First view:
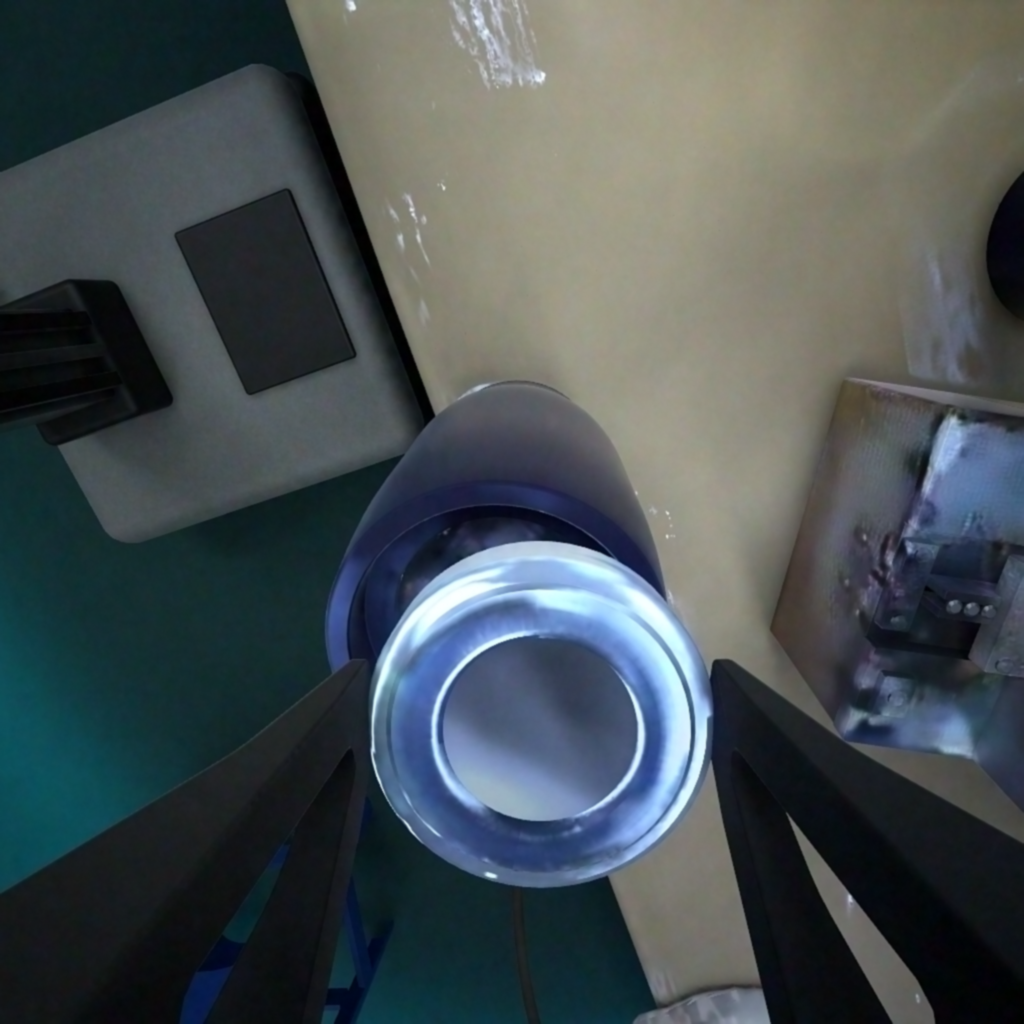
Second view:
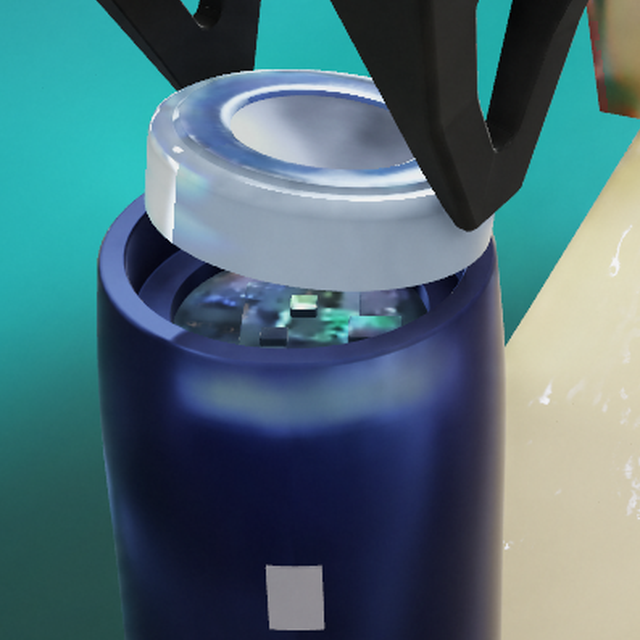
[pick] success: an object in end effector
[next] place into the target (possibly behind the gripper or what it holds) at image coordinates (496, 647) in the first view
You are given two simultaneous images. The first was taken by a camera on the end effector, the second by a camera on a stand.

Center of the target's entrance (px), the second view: (297, 245)
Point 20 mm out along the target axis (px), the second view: (293, 149)
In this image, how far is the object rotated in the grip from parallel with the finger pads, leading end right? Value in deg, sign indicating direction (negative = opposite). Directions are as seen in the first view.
0
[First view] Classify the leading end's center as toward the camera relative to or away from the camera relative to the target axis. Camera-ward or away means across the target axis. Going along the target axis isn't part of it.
Away
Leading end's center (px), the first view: (538, 695)
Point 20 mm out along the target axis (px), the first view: (490, 704)
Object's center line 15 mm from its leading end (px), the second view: (328, 128)
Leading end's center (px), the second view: (319, 209)
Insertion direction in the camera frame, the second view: [0.00, 0.81, 0.58]
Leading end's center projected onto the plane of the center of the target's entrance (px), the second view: (321, 269)
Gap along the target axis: 12.7 mm
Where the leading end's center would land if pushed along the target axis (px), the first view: (538, 660)
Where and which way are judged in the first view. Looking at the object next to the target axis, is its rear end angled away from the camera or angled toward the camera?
Toward
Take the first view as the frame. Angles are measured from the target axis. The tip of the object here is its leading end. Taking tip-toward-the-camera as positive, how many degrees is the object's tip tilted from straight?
-10 degrees
